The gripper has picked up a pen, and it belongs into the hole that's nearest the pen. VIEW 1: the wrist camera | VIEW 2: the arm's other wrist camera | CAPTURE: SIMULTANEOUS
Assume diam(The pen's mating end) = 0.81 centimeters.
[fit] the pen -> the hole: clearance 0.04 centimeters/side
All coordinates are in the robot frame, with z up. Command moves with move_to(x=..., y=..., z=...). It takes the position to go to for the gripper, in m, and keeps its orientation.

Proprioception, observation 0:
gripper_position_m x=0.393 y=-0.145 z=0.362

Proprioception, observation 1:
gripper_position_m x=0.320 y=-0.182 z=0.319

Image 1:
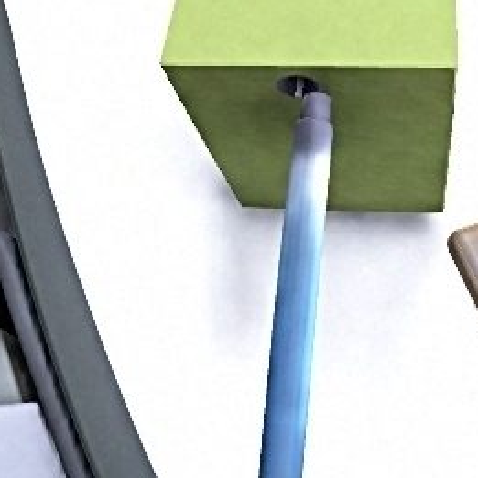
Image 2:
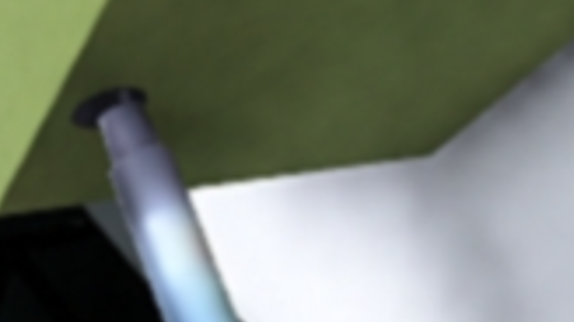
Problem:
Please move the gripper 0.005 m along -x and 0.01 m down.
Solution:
move_to(x=0.315, y=-0.182, z=0.309)
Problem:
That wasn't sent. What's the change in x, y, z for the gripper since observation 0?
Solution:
x=-0.073 y=-0.037 z=-0.043
